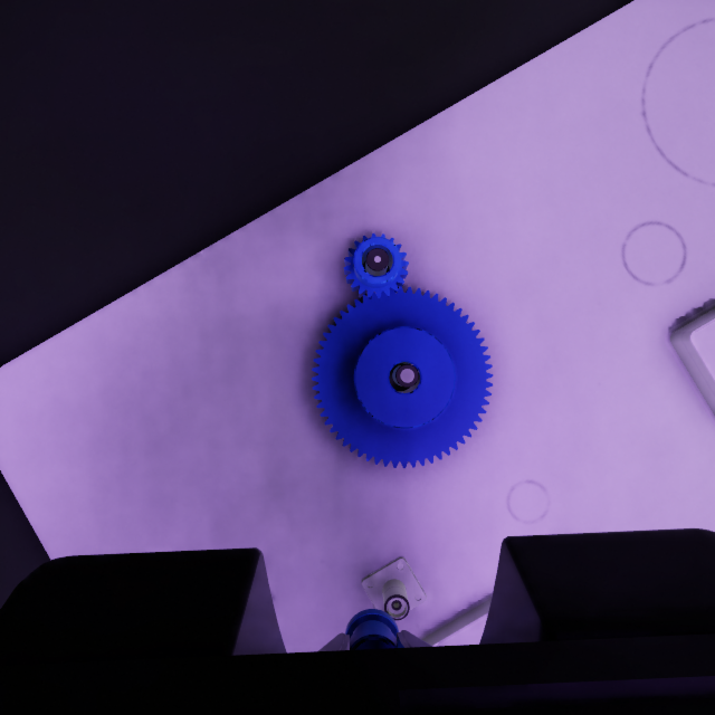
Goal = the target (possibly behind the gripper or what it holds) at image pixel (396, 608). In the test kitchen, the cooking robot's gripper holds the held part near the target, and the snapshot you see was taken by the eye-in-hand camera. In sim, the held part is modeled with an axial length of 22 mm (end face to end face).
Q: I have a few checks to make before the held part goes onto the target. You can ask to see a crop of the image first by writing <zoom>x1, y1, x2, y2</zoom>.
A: <zoom>250, 525, 440, 715</zoom>
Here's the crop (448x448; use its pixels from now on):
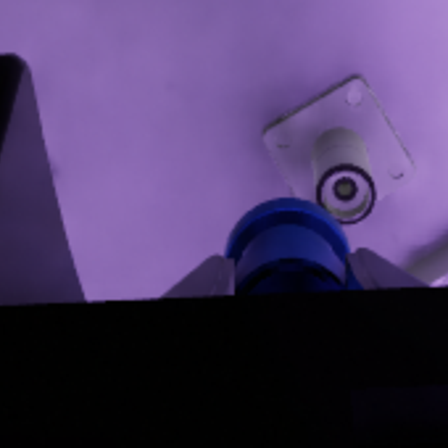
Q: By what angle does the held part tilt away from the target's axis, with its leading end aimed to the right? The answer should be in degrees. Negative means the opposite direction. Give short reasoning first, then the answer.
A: Leading end at x=287, y=260
10 mm back along its center line: x=289, y=301
If it were straight, that would be at x=289, y=301
The difference has a component of 0.4 px to the right
At about 9.27 px/mm, that's 0.4 / 9.27 = 0.0 mm
Its back end leans asin(0.0 / 10) = 0° that way
Final answer: 0
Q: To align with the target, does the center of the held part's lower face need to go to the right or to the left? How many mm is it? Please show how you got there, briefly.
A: Leading end at x=287, y=260, target at x=346, y=195
Gap along the axis ≈ 33.4 mm
Pushed straight on, it lands at x=281, y=152
Its miss has a component of 59.1 px to the left
Scale that way ≈ 7.18 px/mm
Offset = 59.1 / 7.18 = 8.2 mm
Final answer: 8.2 mm right
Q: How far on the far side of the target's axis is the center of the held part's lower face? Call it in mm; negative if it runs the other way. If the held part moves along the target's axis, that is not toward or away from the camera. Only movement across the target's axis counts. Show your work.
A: Leading end at x=287, y=260, target at x=346, y=195
Gap along the axis ≈ 33.4 mm
Pushed straight on, it lands at x=281, y=152
Its miss has a component of 50.3 px nearer to the camera
Scale that way ≈ 7.25 px/mm
Offset = 50.3 / 7.25 = 6.9 mm
Final answer: -6.9
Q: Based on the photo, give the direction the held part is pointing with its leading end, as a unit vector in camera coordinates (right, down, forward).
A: [0.00, 0.03, 1.00]
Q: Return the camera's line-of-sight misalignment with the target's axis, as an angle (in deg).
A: 22
